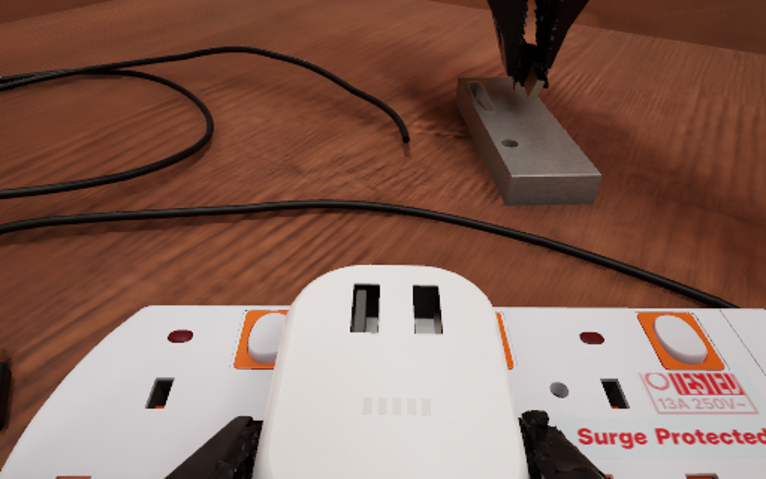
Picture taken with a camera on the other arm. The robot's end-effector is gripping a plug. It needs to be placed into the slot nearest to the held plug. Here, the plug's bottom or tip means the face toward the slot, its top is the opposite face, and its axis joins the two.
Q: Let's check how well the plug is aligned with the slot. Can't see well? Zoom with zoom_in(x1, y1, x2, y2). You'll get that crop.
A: zoom_in(440, 0, 610, 170)
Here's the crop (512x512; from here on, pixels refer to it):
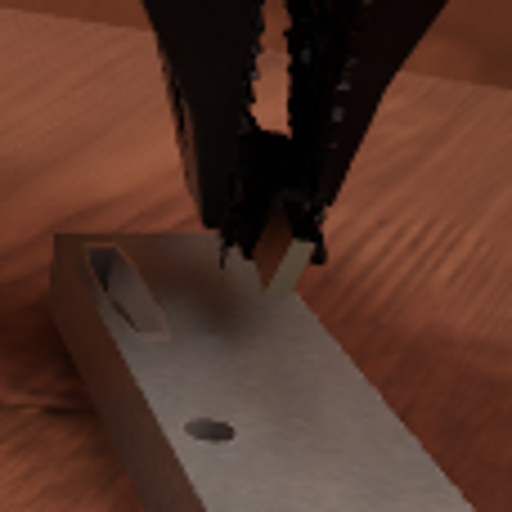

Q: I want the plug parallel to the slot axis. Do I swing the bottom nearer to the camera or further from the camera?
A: Nearer

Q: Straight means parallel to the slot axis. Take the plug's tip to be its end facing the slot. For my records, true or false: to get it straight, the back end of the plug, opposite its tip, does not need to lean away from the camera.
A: False

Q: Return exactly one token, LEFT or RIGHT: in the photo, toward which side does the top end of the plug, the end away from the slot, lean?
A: RIGHT
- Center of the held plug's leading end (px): (247, 229)
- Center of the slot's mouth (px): (124, 288)
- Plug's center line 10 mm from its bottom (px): (270, 183)
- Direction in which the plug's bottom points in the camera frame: [-0.20, 0.58, 0.79]
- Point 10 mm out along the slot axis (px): (132, 237)
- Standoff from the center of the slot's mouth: 13.7 mm
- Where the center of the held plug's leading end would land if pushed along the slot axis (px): (234, 299)
